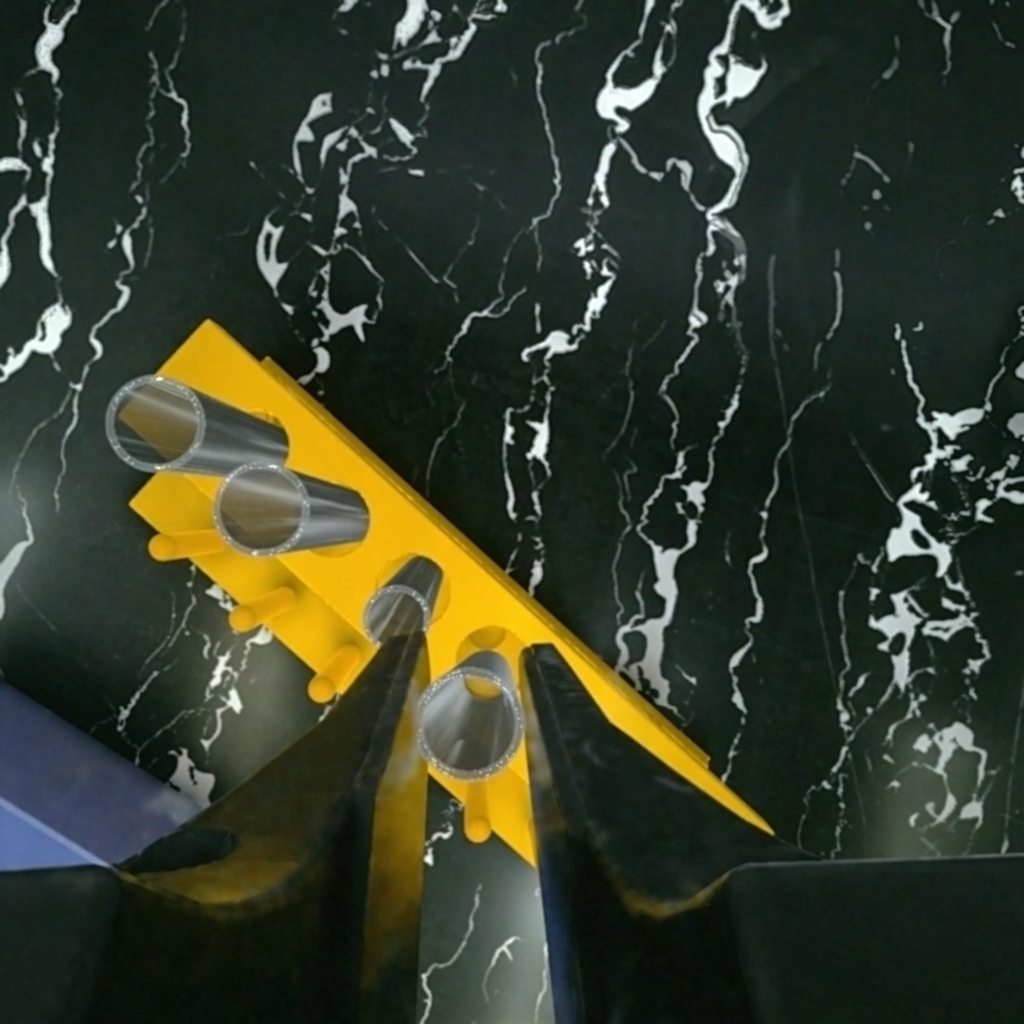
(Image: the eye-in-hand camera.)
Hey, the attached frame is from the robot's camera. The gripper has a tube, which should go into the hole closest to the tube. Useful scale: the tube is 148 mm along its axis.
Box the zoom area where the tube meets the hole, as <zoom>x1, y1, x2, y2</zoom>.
<zoom>420, 600, 580, 760</zoom>
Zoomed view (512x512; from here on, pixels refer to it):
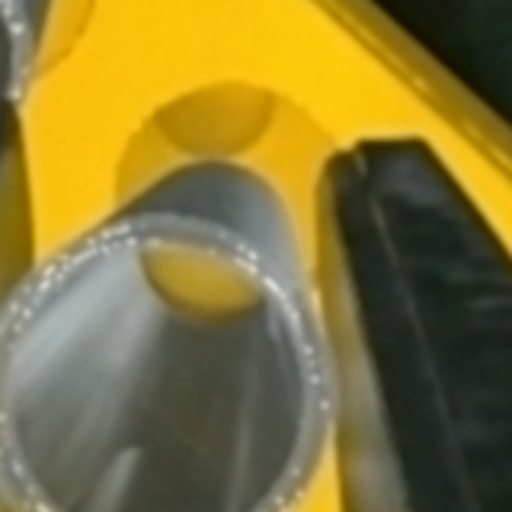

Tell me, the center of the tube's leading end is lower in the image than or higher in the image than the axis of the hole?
Lower

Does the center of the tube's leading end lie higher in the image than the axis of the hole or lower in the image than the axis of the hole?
Lower

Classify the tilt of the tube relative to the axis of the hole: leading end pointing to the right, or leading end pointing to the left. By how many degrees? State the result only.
Right, 2 degrees

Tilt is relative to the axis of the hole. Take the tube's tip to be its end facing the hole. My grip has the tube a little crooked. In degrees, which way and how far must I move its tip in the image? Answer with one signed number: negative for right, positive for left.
2°

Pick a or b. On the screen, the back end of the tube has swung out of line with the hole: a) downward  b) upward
b

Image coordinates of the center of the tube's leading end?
[213, 240]

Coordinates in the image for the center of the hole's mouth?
[231, 203]

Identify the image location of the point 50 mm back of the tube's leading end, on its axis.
[202, 270]

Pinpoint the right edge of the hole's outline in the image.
[350, 202]

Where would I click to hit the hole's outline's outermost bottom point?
[231, 322]

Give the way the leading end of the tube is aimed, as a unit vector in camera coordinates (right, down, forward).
[-0.01, 0.13, 0.99]

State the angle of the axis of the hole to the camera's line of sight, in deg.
9 degrees

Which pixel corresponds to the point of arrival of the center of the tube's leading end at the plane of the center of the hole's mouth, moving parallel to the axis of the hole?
[212, 237]

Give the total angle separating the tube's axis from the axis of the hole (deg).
8 degrees
